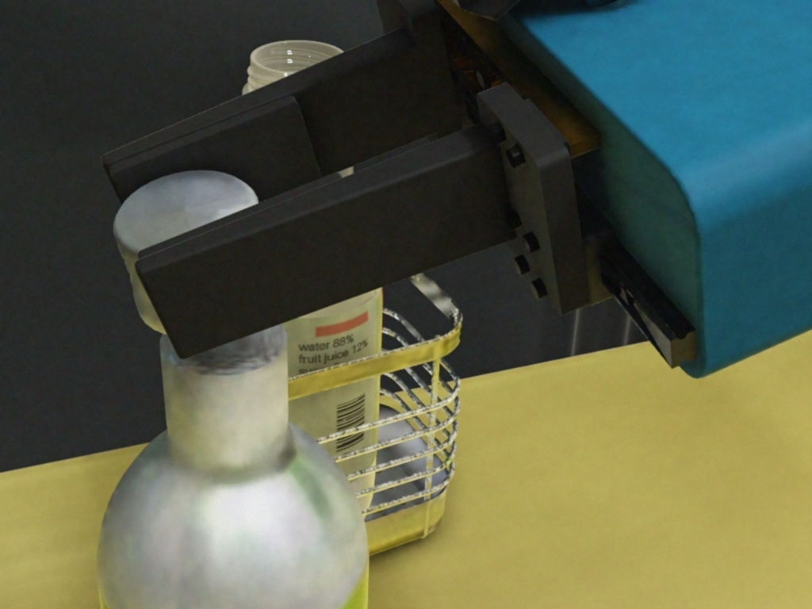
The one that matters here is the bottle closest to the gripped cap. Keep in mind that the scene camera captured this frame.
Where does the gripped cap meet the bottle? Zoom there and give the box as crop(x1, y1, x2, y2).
crop(40, 80, 380, 420)
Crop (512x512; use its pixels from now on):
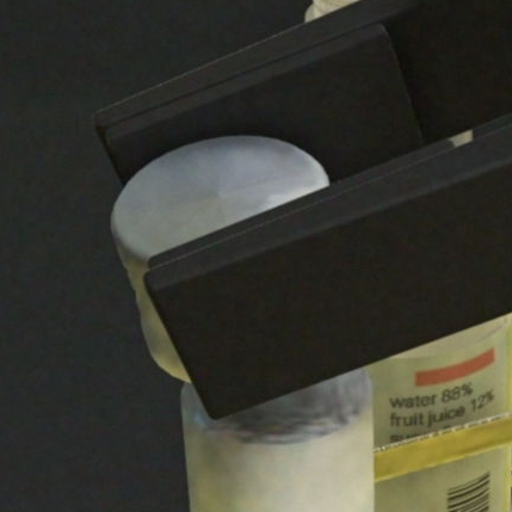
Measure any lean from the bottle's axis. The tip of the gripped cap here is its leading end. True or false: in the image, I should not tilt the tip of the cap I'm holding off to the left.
False
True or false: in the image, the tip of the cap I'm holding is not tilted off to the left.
True
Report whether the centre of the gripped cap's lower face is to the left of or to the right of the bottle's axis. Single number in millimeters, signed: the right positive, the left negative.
-3.1
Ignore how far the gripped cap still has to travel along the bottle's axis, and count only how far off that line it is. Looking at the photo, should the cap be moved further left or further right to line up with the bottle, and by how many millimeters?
Further right, 3.1 mm
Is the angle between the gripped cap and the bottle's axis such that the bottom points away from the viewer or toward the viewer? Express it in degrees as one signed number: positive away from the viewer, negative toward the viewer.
8
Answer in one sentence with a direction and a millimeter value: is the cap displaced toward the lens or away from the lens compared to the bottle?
It is displaced 1.2 mm away from the lens.
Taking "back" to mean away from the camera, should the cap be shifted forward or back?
forward
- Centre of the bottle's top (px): (277, 391)
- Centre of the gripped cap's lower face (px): (251, 323)
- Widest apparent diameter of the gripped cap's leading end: 210 px
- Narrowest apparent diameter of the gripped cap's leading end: 129 px
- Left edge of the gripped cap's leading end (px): (147, 340)
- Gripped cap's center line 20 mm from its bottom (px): (222, 208)
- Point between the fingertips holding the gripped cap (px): (155, 261)
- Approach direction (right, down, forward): [-0.04, 0.85, 0.53]
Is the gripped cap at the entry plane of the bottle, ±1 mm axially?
No
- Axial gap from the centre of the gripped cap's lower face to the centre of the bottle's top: 11.0 mm
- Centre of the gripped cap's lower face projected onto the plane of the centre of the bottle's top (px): (255, 388)
